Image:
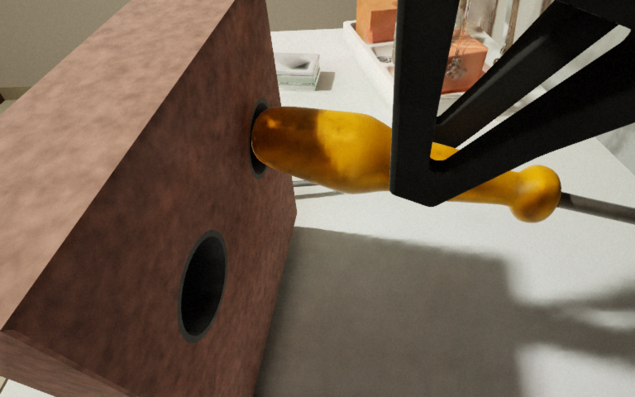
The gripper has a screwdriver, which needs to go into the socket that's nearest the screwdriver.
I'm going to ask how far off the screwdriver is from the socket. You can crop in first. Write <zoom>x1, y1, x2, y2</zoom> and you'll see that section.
<zoom>160, 10, 410, 260</zoom>
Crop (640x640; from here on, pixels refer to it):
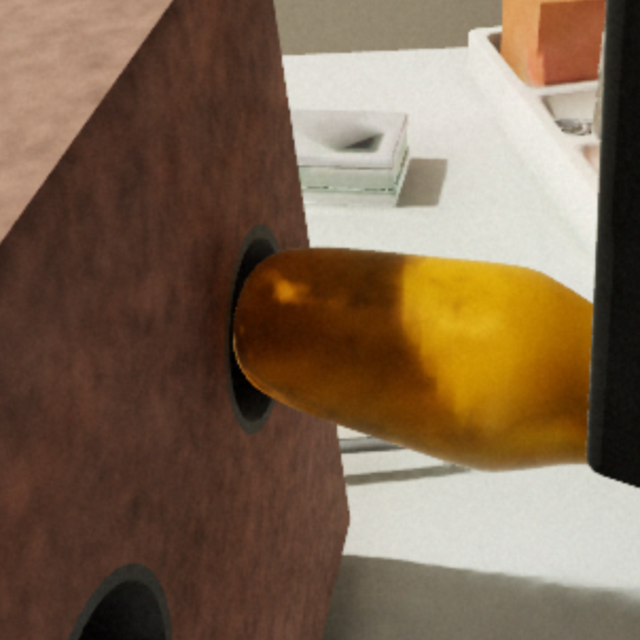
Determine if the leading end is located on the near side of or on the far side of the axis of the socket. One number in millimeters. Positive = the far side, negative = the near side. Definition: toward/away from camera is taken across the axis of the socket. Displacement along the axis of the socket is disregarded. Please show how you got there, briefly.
Leading end at (242, 313), socket at (259, 331)
Gap along the axis ≈ 1.7 mm
Pushed straight in, it lands at (229, 312)
Its miss has a component of 30.9 px to the near side
Scale that way ≈ 2.37 px/mm
Offset = 30.9 / 2.37 = 13.0 mm
=> -13.0
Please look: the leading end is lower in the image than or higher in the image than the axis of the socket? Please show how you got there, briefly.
Leading end at (242, 313), socket at (259, 331)
Gap along the axis ≈ 1.7 mm
Pushed straight in, it lands at (229, 312)
Its miss has a component of 16.9 px toward the top of the picture
Scale that way ≈ 7.64 px/mm
Offset = 16.9 / 7.64 = 2.2 mm
=> Higher
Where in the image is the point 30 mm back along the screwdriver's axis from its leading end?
(476, 364)
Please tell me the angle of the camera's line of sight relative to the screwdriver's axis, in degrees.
75°
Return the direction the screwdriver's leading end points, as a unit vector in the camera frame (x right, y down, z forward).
[-0.97, -0.22, 0.06]
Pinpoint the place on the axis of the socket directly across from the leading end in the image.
(271, 332)
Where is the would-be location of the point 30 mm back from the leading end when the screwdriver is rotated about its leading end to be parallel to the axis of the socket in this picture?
(481, 329)
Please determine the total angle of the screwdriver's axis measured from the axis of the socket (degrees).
9°
